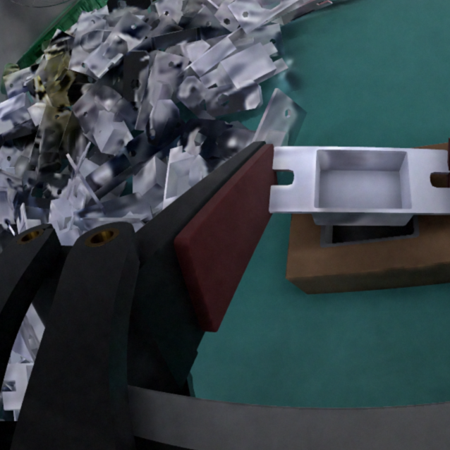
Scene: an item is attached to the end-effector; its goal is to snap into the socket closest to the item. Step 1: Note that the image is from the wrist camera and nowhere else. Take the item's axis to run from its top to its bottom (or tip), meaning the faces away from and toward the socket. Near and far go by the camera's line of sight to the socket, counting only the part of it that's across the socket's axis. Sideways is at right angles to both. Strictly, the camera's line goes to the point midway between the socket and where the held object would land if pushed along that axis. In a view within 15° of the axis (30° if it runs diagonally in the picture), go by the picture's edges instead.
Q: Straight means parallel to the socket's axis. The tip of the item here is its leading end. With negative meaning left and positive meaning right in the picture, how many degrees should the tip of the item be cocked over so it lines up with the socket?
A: 14°
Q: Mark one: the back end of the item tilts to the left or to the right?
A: right
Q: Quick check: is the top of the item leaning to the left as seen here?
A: No.
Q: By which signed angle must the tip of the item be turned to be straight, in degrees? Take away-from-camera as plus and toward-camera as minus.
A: -13°
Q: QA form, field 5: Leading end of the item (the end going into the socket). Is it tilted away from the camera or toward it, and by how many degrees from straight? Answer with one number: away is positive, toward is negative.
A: 13°
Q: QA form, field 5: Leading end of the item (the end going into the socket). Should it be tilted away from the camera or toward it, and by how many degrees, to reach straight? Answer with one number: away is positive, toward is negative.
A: -13°
